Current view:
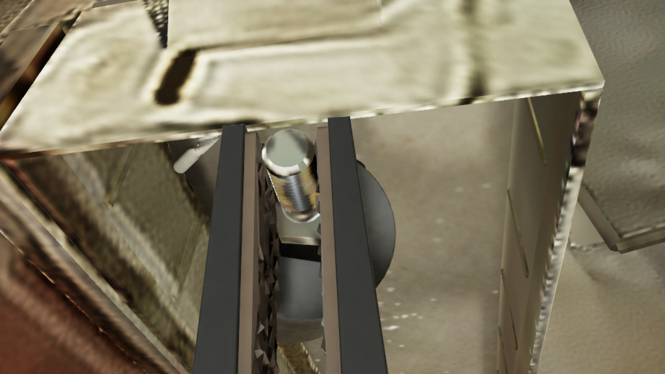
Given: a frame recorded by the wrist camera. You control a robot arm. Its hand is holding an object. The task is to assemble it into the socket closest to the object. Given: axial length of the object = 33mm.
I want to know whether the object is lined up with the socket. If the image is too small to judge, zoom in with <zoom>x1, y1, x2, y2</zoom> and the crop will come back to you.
<zoom>230, 110, 410, 290</zoom>
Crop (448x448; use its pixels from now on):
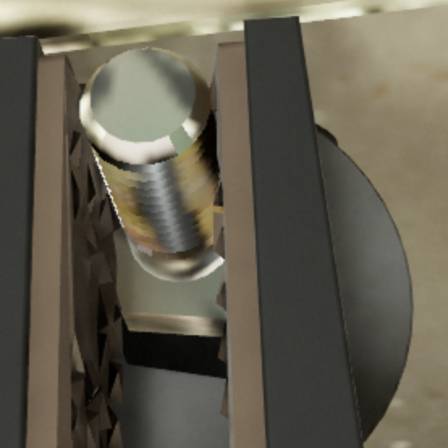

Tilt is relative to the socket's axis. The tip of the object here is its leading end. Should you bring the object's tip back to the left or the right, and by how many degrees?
The left, 11°

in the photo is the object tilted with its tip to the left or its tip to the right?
right

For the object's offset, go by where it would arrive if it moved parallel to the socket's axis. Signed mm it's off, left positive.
1 mm

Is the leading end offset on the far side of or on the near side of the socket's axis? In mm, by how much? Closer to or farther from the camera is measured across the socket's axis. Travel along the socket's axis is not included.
0 mm

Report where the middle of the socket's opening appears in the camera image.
(190, 287)

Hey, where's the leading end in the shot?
(188, 256)

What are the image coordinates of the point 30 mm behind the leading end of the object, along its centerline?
(148, 115)

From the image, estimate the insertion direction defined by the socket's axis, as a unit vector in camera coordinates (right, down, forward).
[-0.14, 0.39, 0.91]

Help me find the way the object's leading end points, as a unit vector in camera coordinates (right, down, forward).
[0.06, 0.40, 0.92]

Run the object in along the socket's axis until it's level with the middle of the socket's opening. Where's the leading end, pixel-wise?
(180, 284)

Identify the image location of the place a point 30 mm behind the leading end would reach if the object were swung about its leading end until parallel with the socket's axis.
(227, 119)
